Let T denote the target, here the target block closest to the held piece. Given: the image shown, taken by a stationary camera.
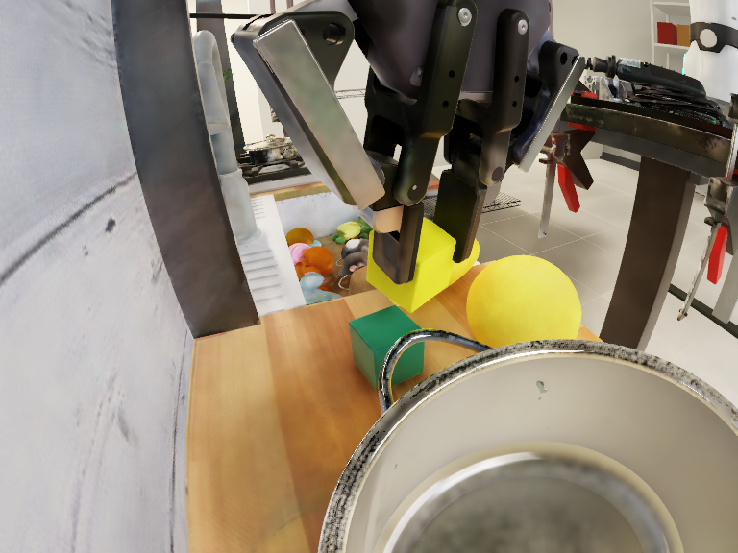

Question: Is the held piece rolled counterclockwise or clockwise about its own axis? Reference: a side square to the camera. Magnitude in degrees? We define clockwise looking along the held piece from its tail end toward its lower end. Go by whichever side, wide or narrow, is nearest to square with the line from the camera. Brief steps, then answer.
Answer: Across its lower end, its midline runs from [386, 268] to [430, 299]
Square to the camera, that would run from [378, 278] to [437, 288]
So it's rolled about 35° clockwise
Final answer: 35 degrees clockwise
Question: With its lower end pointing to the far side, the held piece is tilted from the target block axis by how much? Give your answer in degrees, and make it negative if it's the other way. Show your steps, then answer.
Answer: If it were straight, the held piece would be seen about 59° from end-on
It's seen about 48° from end-on
Its tail end leans 59 - 48 = 11° to the near side, so its lower end points to the far side
Final answer: 11
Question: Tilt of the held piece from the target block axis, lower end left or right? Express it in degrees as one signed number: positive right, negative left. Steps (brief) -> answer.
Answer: Lower end at [407, 283]
10 mm back along its center line: [410, 267]
If it were straight, that would be at [407, 265]
The difference has a component of 2.8 px right
At about 2.13 px/mm, that's 2.8 / 2.13 = 1.3 mm
Its tail end leans asin(1.3 / 10) = 7° that way, so its lower end points left
Final answer: -7
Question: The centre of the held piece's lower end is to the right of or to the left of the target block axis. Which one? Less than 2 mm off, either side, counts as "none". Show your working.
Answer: Lower end at [407, 283], target block at [385, 325]
Gap along the axis ≈ 21.8 mm
Pushed straight on, it lands at [408, 319]
Its miss has a component of 22.4 px right
Scale that way ≈ 1.95 px/mm
Offset = 22.4 / 1.95 = 11.5 mm
Final answer: Right
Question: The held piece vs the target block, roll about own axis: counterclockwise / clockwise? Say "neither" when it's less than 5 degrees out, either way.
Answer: Counterclockwise
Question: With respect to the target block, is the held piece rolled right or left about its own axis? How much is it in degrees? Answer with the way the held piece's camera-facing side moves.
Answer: 16 degrees right
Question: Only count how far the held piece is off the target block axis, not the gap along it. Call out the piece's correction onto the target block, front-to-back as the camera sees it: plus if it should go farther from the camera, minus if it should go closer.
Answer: -5.0 mm
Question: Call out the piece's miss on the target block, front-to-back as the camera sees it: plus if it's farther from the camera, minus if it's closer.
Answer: +5.0 mm
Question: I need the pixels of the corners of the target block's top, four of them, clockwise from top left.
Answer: [347, 320], [395, 303], [426, 330], [374, 352]
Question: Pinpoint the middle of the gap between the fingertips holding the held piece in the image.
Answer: [420, 258]
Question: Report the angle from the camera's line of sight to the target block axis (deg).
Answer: 52
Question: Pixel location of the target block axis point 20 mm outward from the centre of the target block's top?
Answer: [384, 292]
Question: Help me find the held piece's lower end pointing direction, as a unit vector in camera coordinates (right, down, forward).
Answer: [-0.06, 0.75, 0.66]
